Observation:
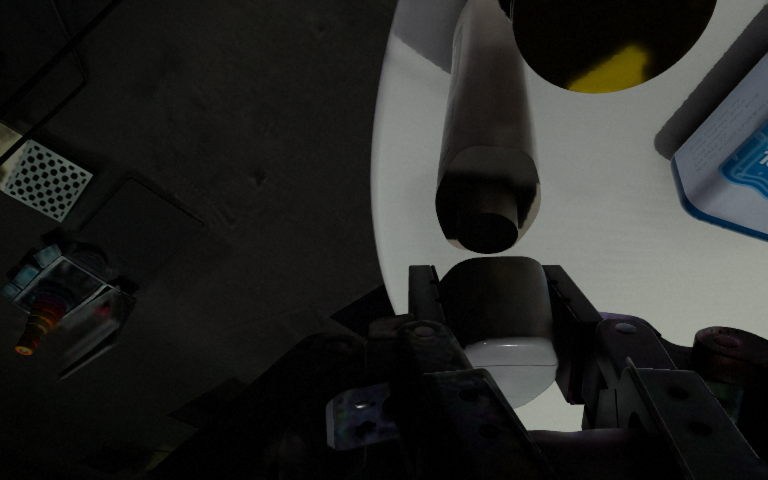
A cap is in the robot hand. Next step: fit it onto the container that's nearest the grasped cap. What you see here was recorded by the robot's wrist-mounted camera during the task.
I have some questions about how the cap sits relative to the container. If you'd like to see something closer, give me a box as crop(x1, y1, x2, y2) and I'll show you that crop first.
crop(390, 150, 650, 410)
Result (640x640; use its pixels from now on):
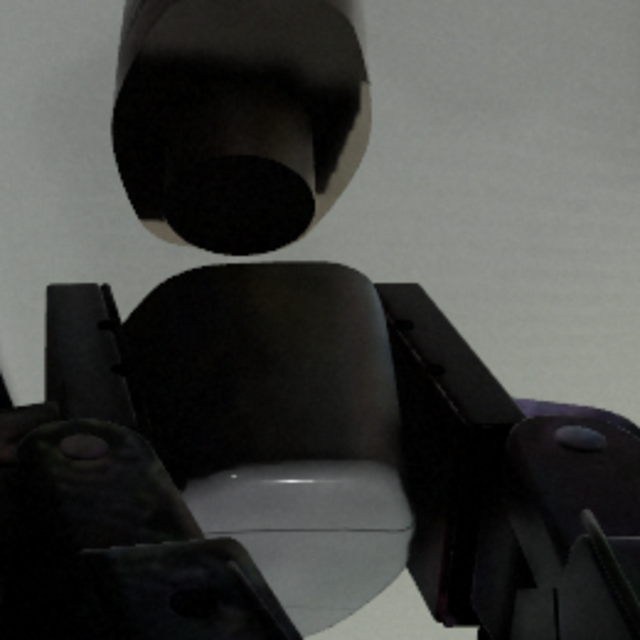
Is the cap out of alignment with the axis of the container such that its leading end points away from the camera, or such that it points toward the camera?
Toward
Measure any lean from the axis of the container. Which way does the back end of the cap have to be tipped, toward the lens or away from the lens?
Toward the lens
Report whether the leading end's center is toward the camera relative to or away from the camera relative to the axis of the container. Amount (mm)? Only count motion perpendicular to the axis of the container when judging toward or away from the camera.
Away, 2.7 mm
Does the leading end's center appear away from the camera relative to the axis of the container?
Yes
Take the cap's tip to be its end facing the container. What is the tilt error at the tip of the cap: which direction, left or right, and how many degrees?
Left, 8°
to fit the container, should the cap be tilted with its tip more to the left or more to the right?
right
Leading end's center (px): (239, 373)
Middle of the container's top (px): (240, 207)
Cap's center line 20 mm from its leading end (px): (264, 543)
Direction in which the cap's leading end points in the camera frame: [-0.03, -0.82, 0.57]
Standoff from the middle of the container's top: 22.5 mm
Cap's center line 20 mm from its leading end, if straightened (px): (237, 532)
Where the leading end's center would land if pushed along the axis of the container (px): (241, 222)
